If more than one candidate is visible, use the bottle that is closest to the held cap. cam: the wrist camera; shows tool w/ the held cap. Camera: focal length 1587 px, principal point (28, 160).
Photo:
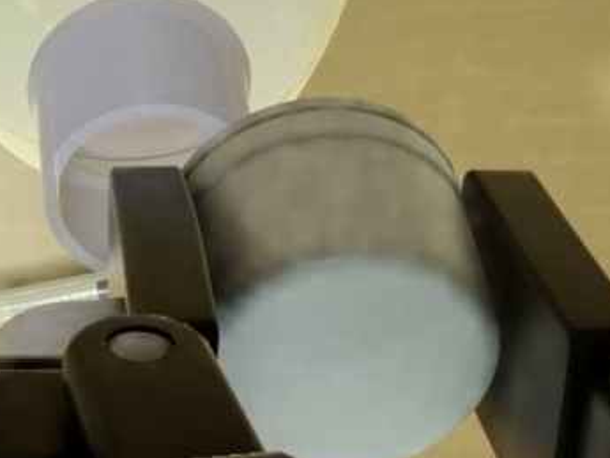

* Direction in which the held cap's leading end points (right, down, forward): [0.01, -0.58, 0.82]
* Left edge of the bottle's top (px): (44, 215)
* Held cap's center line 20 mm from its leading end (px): (337, 339)
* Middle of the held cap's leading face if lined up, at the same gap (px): (157, 232)
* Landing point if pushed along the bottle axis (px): (300, 179)
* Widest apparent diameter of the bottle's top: 221 px
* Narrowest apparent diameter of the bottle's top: 179 px
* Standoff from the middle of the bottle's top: 6.5 mm
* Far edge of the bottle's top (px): (171, 282)
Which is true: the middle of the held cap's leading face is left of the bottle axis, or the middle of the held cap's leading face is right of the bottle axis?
Right
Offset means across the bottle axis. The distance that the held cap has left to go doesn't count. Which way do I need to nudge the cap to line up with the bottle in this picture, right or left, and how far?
Left, 16.3 mm
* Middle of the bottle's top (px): (154, 197)
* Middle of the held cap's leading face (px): (309, 214)
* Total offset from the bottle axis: 16.4 mm
